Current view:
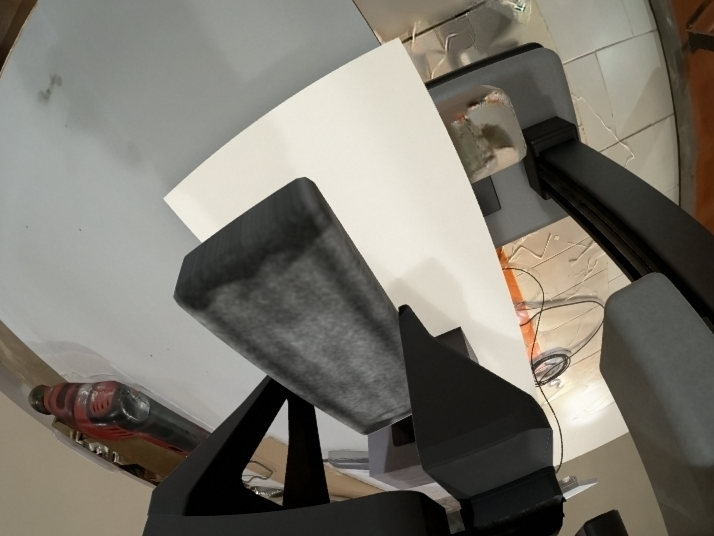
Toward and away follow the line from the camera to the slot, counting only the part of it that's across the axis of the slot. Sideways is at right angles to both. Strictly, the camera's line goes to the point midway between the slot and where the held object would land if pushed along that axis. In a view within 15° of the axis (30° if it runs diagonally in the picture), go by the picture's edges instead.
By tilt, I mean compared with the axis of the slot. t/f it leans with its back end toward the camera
true
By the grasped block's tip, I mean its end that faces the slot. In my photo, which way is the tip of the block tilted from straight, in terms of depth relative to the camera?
Away from the camera
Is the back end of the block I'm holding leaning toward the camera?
Yes.
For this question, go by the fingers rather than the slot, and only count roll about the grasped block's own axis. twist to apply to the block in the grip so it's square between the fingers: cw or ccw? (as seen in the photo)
cw
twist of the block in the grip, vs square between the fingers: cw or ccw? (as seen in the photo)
ccw
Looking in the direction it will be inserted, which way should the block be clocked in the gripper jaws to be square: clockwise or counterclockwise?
Clockwise
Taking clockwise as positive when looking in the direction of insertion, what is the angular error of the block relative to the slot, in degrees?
-12°
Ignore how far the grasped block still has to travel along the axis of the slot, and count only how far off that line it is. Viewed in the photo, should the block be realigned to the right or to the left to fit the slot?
Right
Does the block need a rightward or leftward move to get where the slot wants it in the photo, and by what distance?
Rightward, 3 mm
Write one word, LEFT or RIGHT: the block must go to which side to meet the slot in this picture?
RIGHT
